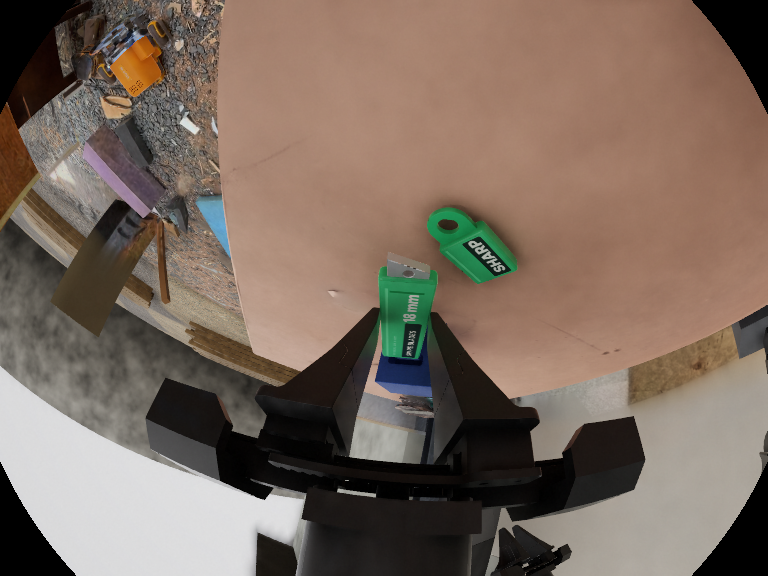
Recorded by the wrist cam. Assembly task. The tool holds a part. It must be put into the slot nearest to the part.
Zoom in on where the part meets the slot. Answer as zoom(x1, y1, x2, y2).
zoom(320, 230, 480, 390)
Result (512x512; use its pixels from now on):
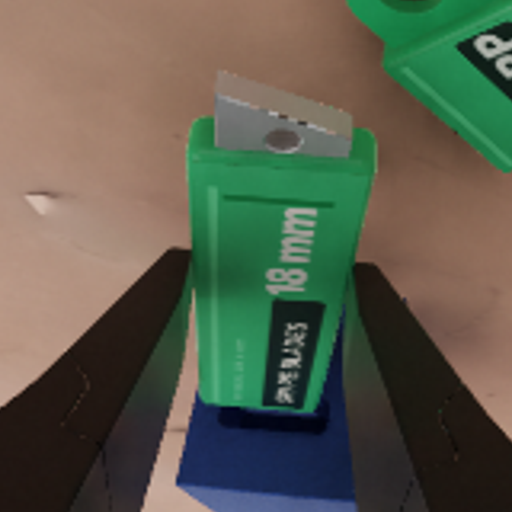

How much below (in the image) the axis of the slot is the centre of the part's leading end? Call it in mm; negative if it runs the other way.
-0.4

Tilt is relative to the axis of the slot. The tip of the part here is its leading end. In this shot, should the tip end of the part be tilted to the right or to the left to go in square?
It should be tilted to the right.

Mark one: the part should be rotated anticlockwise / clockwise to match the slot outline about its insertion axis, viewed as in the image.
clockwise

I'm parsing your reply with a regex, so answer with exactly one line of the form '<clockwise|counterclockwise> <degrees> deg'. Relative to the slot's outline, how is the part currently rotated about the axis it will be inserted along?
counterclockwise 6.6 deg

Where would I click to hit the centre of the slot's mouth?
x=273, y=413

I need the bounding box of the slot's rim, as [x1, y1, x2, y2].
[216, 392, 332, 434]

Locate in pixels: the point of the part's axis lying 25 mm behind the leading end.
x=263, y=347

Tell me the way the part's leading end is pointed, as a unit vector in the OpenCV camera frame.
[0.02, 0.56, 0.82]

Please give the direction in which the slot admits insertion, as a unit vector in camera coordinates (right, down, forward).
[0.36, 0.55, 0.75]

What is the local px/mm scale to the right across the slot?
4.2

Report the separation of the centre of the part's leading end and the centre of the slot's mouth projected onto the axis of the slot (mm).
11.0

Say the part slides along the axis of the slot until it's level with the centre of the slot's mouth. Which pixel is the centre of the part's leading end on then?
x=274, y=411

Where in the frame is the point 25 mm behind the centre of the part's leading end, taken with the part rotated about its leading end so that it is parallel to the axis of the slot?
x=219, y=348
